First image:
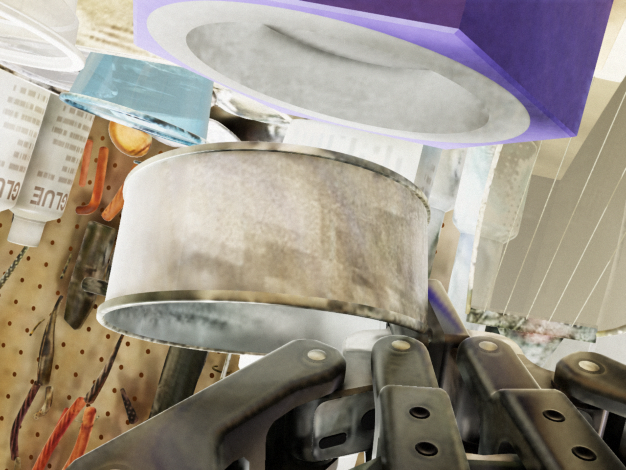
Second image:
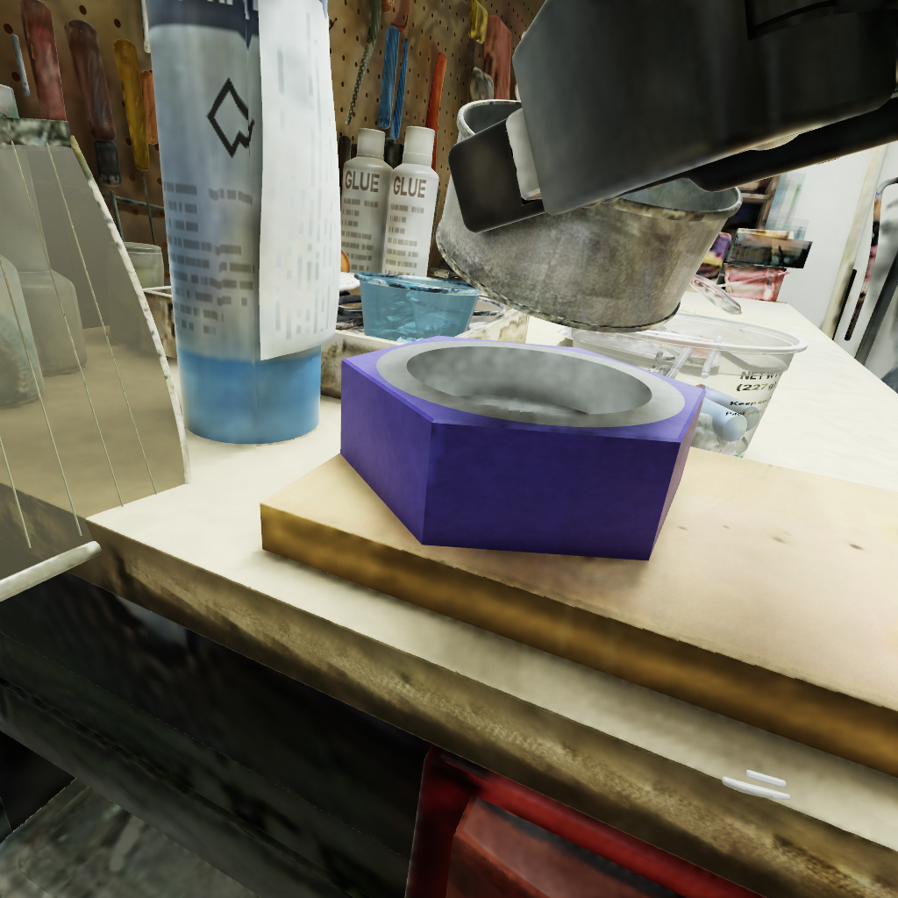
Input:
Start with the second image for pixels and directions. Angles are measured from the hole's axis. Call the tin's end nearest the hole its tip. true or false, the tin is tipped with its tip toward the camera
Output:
false

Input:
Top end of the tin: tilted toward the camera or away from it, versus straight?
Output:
Toward

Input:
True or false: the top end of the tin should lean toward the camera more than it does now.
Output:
False

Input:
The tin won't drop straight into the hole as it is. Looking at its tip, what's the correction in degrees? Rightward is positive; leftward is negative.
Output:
+11°

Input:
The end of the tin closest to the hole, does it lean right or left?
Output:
It leans left.

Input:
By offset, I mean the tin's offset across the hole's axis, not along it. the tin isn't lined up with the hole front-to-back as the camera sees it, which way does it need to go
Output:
forward, toward the camera

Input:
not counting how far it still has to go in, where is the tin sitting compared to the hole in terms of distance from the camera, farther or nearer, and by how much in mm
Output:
farther, 5.0 mm

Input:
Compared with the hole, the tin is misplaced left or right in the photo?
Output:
Right

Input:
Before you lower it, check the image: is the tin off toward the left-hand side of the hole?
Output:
No

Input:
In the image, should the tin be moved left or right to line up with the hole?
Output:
Left
